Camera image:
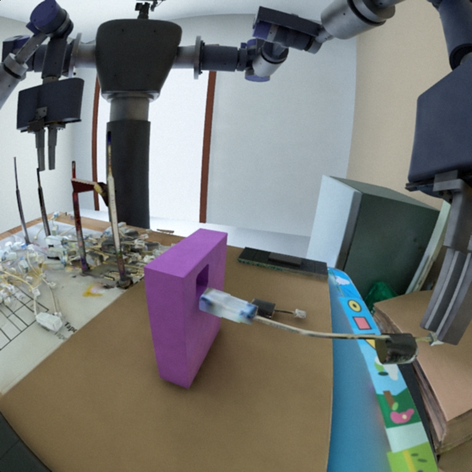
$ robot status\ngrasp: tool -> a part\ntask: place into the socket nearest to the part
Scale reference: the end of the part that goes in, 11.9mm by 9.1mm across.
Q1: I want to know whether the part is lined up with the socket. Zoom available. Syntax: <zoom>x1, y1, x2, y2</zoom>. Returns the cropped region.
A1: <zoom>160, 250, 280, 370</zoom>
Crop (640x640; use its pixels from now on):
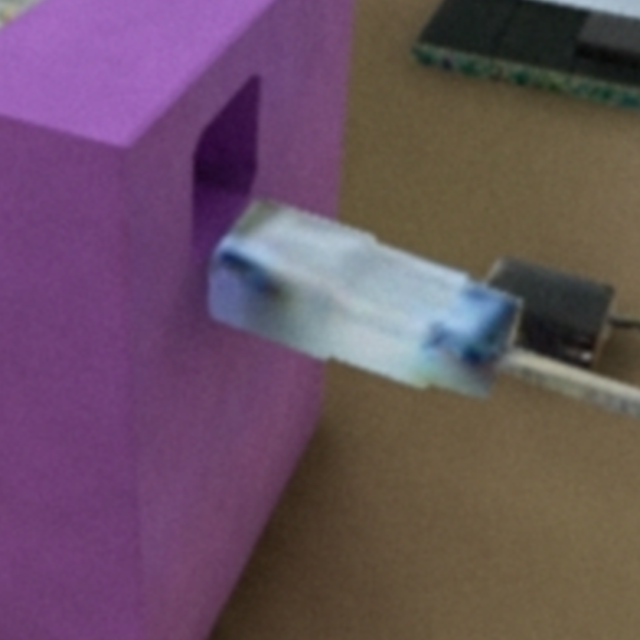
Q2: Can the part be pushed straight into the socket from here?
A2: No. Swing the part's rear end 4 deg up in the image, pivoting on its leading end. Turn it 8 deg clockwise, as seen from its rear end. Shift the part 8.6 mm up in the image and 4.3 mm towards the camera. Then slide it straight in.
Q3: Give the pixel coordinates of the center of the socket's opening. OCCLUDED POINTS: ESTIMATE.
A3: [227, 166]
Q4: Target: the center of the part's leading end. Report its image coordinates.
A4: [231, 255]
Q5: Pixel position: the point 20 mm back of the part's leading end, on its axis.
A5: [417, 314]
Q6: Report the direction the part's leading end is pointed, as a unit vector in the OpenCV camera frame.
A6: [-0.94, -0.22, 0.26]
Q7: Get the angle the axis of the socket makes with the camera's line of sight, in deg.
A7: 72
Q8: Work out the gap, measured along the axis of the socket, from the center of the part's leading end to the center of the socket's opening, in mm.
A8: 1.3
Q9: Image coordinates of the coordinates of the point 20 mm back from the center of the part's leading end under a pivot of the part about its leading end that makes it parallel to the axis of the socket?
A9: [421, 301]
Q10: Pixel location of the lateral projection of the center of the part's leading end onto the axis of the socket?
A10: [239, 169]
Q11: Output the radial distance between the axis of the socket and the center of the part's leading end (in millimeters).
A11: 9.6
